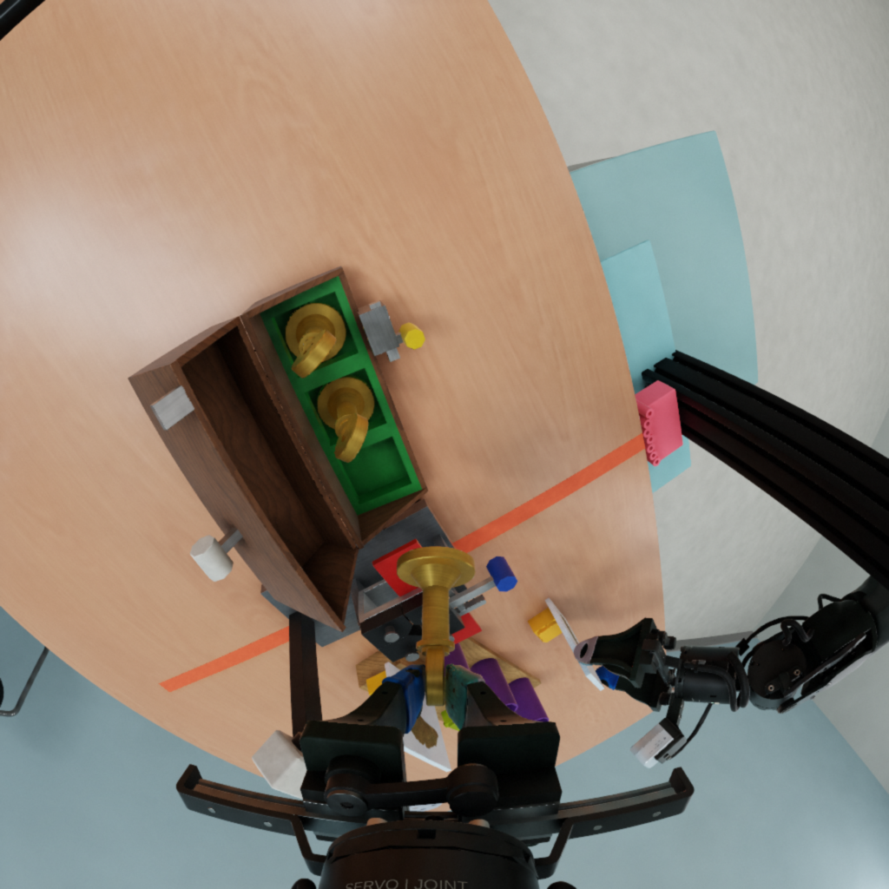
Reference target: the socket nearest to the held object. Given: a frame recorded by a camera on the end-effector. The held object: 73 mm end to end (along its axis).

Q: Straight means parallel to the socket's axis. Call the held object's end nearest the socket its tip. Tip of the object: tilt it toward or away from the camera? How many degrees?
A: Away, 19°

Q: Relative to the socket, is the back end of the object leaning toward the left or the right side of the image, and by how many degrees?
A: Toward the left side, 18 degrees

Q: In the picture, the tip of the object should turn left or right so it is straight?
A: left

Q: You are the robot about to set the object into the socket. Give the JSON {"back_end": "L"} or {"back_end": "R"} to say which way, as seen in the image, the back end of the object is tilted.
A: {"back_end": "L"}

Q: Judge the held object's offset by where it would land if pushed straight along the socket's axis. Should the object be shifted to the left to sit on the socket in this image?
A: Yes

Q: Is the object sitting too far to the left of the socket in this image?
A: No

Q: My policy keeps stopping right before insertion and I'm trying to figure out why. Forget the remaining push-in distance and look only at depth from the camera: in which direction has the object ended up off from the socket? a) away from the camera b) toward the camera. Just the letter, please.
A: b
